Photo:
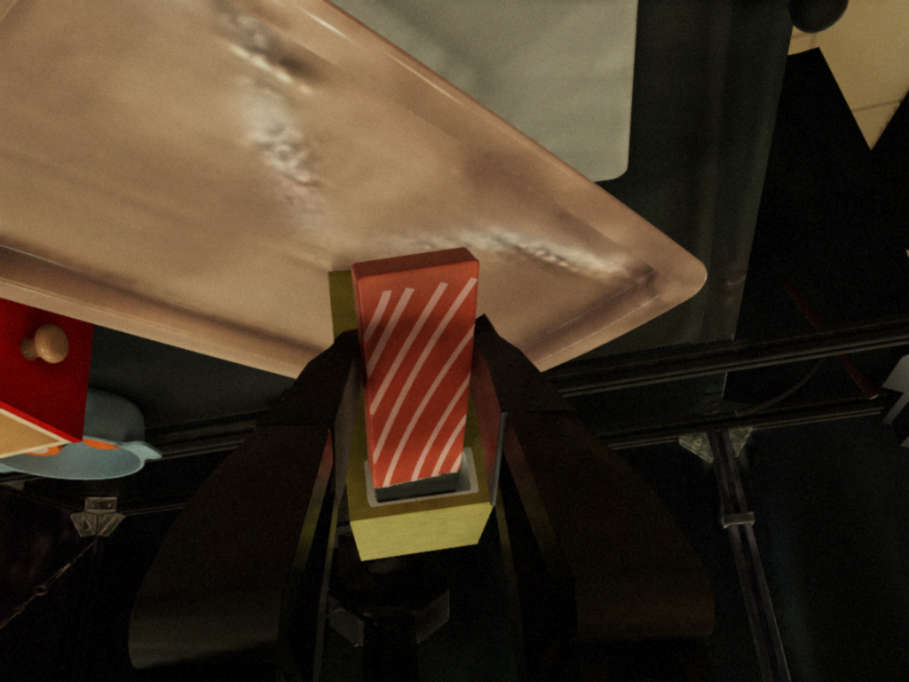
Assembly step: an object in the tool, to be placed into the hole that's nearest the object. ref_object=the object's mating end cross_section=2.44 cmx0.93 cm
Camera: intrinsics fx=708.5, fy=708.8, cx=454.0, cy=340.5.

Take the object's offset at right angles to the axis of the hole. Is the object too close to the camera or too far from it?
Too far
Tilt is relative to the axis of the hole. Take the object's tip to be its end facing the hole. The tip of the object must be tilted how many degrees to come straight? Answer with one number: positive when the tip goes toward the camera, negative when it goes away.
-13°
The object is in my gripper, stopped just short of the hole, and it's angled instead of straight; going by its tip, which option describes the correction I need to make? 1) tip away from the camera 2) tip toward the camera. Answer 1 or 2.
1
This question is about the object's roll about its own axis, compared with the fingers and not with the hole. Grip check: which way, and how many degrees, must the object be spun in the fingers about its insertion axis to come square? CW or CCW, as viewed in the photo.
CW 12°
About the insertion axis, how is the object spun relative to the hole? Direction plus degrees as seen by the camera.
CCW 5°
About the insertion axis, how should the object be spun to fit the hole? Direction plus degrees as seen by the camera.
CW 5°
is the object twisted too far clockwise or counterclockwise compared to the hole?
counterclockwise
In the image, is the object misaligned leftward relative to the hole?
Yes
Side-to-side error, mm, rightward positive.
-2.1 mm
